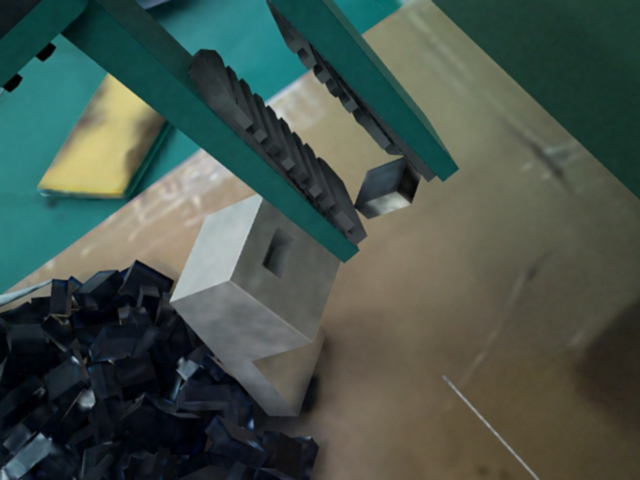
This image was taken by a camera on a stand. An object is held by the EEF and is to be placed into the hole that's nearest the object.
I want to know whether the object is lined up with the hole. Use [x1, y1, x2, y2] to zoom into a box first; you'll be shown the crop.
[210, 90, 500, 380]
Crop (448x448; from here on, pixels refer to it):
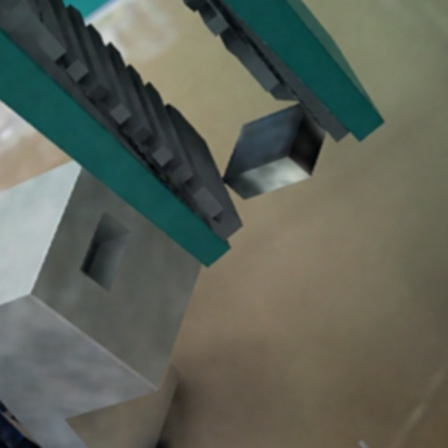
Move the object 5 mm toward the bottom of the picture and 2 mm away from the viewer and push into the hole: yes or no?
Yes. It's already straight, so go ahead.
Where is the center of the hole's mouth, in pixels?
[106, 250]
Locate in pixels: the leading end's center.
[243, 162]
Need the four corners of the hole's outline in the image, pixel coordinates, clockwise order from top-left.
[103, 209], [131, 231], [108, 292], [80, 270]
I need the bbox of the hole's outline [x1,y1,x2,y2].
[80, 209, 131, 292]
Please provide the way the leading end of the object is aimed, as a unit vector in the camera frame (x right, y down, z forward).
[-0.66, 0.23, 0.72]
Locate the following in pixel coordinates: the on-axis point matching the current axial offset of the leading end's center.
[264, 190]
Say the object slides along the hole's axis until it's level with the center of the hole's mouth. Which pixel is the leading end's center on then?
[86, 225]
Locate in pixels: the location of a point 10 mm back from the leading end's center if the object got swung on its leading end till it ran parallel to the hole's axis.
[293, 142]
